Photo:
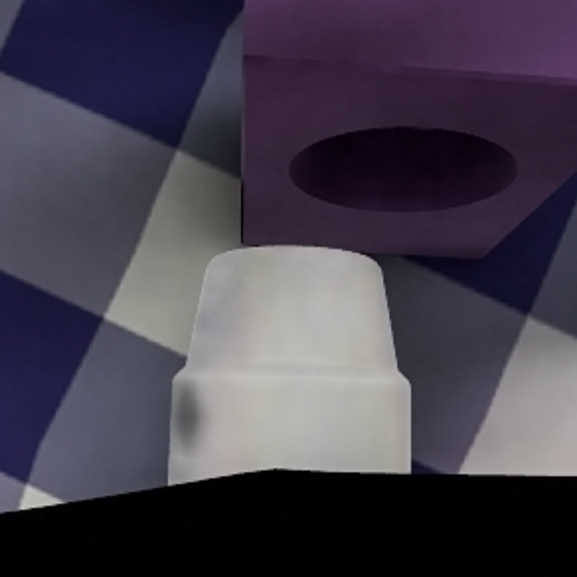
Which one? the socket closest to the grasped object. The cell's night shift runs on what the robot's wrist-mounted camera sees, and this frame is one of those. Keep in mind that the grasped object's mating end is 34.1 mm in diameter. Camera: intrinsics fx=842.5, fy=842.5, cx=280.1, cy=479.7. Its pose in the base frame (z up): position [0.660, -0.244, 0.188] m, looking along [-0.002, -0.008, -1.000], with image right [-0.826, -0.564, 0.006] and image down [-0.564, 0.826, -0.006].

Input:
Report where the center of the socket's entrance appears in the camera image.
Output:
(401, 175)
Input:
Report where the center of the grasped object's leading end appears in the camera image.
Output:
(294, 257)
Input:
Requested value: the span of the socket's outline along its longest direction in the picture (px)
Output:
230 px
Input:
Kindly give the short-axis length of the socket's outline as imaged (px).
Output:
85 px
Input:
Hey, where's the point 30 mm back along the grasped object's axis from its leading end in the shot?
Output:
(290, 439)
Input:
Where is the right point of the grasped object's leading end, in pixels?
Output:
(379, 258)
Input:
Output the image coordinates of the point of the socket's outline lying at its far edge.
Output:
(393, 212)
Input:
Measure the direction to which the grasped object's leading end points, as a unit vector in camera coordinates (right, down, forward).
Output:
[0.02, -1.00, -0.09]
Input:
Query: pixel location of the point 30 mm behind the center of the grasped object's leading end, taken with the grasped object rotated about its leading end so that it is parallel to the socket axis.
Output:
(286, 438)
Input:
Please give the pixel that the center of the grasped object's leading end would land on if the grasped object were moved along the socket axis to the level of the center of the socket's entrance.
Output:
(298, 168)
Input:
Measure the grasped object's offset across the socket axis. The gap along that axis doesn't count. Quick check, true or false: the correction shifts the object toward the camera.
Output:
False
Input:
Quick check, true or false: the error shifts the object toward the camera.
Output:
True
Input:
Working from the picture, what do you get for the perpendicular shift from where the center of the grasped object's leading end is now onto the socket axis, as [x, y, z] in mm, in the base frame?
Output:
[-14.6, -9.0, -0.7]
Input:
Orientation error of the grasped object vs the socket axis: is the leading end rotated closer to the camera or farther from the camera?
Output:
Closer
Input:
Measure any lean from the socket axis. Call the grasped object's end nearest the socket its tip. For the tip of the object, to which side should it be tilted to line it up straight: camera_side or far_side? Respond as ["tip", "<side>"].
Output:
["tip", "far_side"]
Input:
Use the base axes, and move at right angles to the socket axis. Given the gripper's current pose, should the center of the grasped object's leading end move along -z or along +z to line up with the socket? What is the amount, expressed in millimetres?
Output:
-z, 1 mm
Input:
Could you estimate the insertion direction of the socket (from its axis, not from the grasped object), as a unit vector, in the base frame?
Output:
[0.53, -0.85, 0.00]
